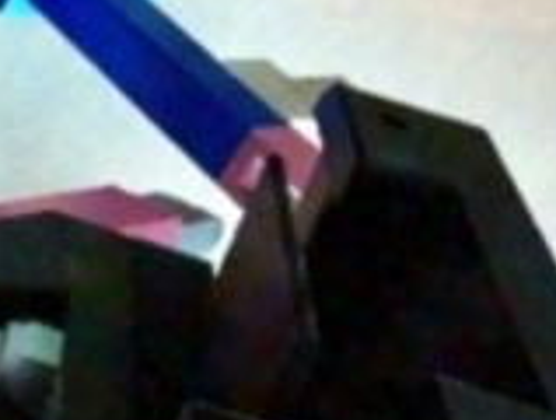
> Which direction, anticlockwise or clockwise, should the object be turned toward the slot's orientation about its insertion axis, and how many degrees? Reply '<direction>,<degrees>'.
clockwise,23.2

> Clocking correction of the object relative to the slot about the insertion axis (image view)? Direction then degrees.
CW 23.2 deg

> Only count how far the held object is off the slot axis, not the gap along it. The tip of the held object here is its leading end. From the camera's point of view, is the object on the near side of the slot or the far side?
The far side.
